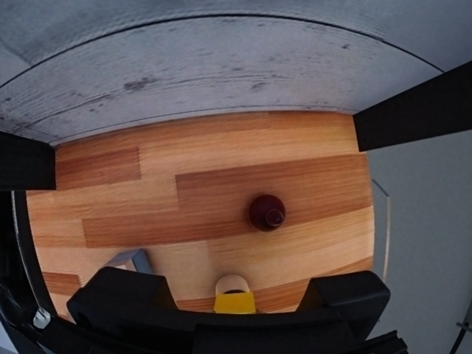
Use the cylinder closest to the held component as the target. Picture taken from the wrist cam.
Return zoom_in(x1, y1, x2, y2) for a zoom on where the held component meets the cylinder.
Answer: zoom_in(190, 254, 290, 354)
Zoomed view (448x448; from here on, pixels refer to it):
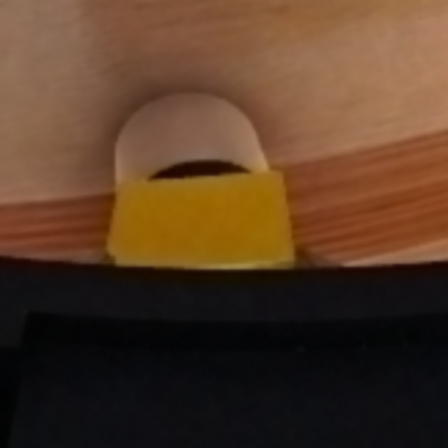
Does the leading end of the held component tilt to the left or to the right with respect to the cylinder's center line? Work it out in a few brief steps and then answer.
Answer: Leading end at (207, 242)
10 mm back along its center line: (207, 273)
If it were straight, that would be at (214, 273)
The difference has a component of 6.8 px to the left
At about 5.92 px/mm, that's 6.8 / 5.92 = 1.1 mm
Its tail end leans asin(1.1 / 10) = 6° that way, so its leading end points to the right
Answer: Right
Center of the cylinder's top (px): (201, 225)
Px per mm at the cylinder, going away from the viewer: 4.2
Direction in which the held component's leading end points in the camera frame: [0.00, 0.04, 1.00]
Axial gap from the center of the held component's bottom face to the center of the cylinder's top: 6.5 mm
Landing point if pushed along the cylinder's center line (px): (203, 223)
